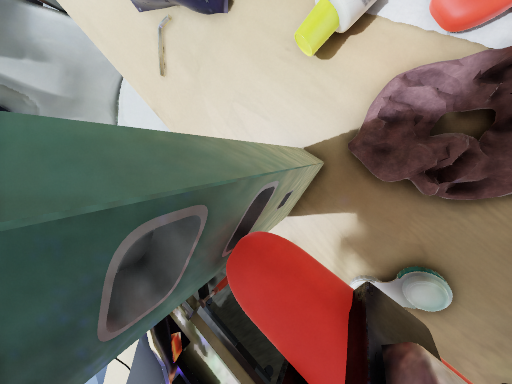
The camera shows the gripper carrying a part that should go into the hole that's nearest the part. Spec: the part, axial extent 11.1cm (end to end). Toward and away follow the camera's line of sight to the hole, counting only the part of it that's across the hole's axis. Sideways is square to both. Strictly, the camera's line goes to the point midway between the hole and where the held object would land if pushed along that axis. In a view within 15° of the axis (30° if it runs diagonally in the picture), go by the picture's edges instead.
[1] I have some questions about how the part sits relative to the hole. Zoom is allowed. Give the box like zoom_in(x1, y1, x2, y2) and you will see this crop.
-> zoom_in(120, 114, 390, 384)
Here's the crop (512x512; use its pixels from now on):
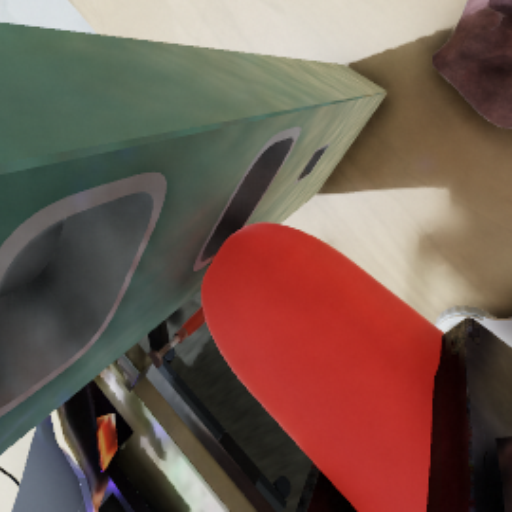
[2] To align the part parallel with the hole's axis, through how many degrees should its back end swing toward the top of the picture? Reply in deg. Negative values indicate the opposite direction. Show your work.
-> Leading end at (220, 253)
50 mm back along its center line: (398, 419)
If it were straight, that would be at (397, 424)
The difference has a component of 3.7 px toward the top of the picture
At about 5.25 px/mm, that's 3.7 / 5.25 = 0.7 mm
Its back end leans asin(0.7 / 50) = 1° that way, so its leading end points toward the bottom of the picture
Final answer: -1
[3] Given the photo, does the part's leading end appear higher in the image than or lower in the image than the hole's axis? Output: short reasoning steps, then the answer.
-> Leading end at (220, 253), hole at (246, 202)
Gap along the axis ≈ 2.5 mm
Pushed straight in, it lands at (213, 246)
Its miss has a component of 54.9 px toward the bottom of the picture
Scale that way ≈ 4.13 px/mm
Offset = 54.9 / 4.13 = 13.3 mm
Final answer: lower
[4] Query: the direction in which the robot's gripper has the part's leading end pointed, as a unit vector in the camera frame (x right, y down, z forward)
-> [-0.76, -0.58, 0.30]
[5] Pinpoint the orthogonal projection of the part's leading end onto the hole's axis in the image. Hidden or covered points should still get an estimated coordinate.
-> (254, 208)
